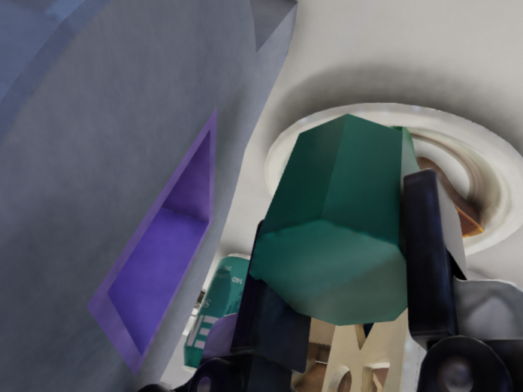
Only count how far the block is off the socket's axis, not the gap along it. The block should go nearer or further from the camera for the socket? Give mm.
Nearer, 10.3 mm.
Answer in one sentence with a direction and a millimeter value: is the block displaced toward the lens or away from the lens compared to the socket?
It is displaced 10.3 mm away from the lens.
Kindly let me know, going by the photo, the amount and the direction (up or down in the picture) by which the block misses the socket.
Up, 19.1 mm
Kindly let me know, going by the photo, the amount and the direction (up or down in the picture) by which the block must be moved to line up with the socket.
Down, 19.1 mm
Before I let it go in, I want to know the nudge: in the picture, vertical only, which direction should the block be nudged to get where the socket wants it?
Down
